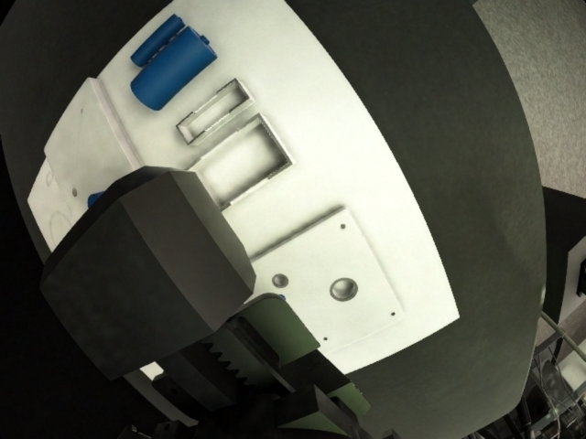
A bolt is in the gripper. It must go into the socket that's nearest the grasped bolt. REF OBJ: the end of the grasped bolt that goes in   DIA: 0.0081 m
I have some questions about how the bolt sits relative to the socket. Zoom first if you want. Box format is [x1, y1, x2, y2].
[230, 250, 330, 350]
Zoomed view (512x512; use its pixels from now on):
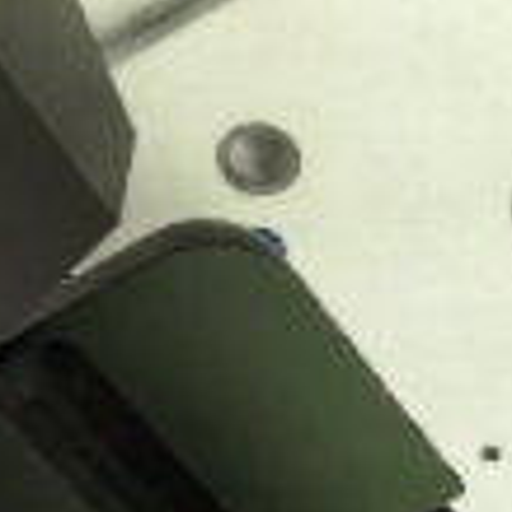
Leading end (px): (257, 249)
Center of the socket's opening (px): (259, 159)
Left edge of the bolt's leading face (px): (229, 242)
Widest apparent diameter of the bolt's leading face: 58 px
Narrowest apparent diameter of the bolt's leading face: 46 px
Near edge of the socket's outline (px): (264, 134)
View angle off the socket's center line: 31 degrees
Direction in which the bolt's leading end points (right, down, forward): [0.11, -0.27, 0.96]
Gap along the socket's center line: 15.4 mm
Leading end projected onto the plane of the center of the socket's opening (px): (270, 193)
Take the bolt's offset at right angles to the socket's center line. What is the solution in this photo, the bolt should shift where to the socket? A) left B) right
A
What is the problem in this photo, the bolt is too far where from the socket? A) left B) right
B
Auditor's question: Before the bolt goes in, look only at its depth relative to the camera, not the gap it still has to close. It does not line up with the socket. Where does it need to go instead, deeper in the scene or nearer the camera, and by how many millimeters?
Nearer the camera, 5.4 mm
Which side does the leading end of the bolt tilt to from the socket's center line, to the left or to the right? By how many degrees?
Can't tell exactly from this view: probably between 14 degrees left and 26 degrees right. A closer look or another angle would help.
